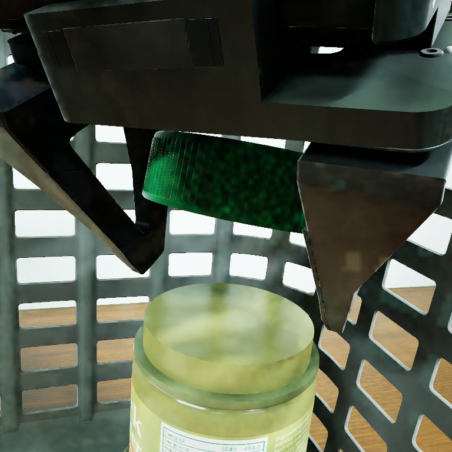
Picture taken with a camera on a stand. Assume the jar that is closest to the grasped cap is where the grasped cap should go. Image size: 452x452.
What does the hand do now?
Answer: Tilt the grasped cap's tail end 6 degrees left and 9 degrees toward the camera, pivoting on its leading end. Shift the grasped cap 3 mm left and 4 mm away from the camera. Then guide it straight on.
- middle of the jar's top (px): (229, 315)
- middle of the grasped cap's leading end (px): (247, 213)
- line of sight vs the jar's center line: 63 degrees
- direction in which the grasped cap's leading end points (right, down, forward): [-0.18, 0.98, 0.12]
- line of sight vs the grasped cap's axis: 85 degrees
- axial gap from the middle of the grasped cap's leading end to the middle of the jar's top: 39 mm
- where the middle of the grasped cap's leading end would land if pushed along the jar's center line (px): (237, 321)
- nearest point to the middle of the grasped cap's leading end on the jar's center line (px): (238, 209)
